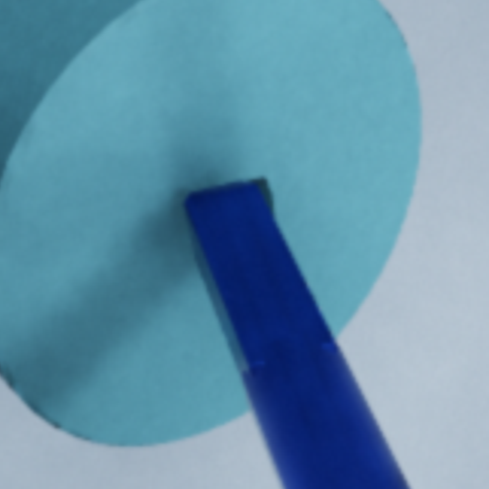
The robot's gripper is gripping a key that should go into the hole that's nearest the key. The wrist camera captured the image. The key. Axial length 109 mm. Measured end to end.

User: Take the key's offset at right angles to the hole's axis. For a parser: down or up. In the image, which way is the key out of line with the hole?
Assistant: up

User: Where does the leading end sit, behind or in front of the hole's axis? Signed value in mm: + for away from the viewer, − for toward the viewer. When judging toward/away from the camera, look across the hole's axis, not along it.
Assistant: -6.6

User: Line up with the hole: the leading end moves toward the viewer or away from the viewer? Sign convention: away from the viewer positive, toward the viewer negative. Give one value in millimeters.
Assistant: 6.6

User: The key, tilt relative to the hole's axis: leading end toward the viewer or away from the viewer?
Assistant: away

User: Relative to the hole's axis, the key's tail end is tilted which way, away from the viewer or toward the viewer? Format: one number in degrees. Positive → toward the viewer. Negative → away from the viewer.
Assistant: 17

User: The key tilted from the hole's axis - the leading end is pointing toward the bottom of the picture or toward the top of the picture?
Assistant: up

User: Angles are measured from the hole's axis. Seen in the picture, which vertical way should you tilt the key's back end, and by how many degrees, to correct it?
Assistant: Up, 17°
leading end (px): (219, 209)
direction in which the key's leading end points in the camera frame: [-0.35, -0.64, 0.68]
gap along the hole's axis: 2.4 mm
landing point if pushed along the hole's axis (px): (206, 199)
